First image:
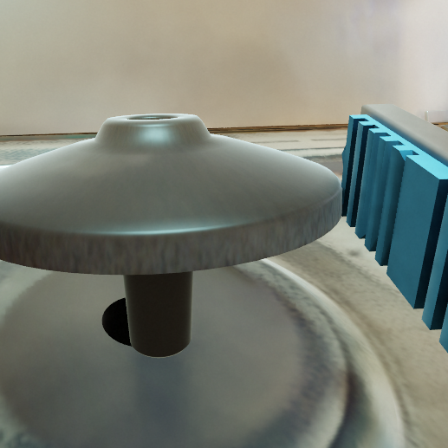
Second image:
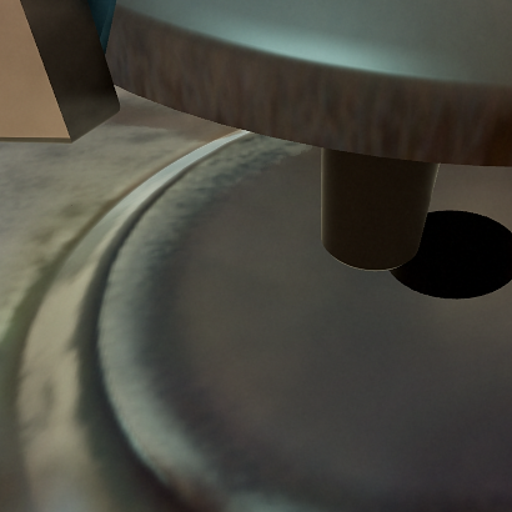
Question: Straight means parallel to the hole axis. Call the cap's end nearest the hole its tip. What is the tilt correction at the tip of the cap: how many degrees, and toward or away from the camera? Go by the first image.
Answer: 7° away from the camera
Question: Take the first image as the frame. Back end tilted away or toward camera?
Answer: away
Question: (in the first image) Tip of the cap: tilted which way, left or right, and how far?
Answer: 7° to the right
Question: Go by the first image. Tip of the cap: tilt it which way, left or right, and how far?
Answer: 7° to the left
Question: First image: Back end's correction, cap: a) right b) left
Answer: a
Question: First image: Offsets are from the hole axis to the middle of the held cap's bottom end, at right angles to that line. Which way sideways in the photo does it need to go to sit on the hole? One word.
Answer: left
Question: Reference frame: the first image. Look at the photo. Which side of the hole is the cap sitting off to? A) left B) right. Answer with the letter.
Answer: B
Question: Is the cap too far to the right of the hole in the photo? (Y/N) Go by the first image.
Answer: Y
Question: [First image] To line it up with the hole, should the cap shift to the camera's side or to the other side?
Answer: the other side
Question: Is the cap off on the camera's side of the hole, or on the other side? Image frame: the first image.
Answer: the camera's side
